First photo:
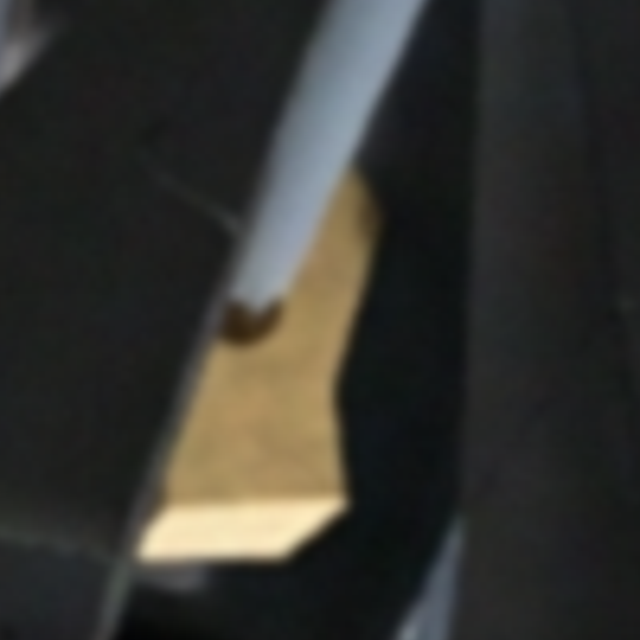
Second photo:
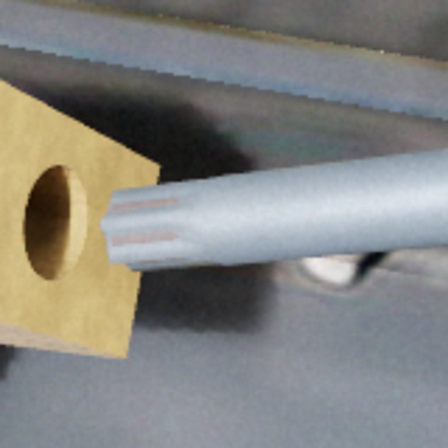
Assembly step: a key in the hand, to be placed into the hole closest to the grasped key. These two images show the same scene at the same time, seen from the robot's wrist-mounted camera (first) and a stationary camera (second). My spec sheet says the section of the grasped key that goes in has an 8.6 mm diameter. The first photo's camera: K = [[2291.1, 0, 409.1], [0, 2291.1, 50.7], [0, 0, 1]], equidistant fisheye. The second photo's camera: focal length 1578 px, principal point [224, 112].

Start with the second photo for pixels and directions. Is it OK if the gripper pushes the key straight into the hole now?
No. Tilt the key's back end 9° down in the image, pivoting on its leading end. Then push it straight in.
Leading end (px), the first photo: [253, 279]
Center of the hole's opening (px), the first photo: [237, 301]
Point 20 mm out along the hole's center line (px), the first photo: [279, 248]
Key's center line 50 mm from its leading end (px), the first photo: [307, 150]
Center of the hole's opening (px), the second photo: [56, 223]
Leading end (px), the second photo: [119, 231]
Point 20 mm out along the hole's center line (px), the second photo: [231, 237]
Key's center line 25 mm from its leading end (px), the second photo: [348, 208]
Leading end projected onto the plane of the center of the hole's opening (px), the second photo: [58, 226]
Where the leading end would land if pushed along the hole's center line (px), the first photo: [239, 297]

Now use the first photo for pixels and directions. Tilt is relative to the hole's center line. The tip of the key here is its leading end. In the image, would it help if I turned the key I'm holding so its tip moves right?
No

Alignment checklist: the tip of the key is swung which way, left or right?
right
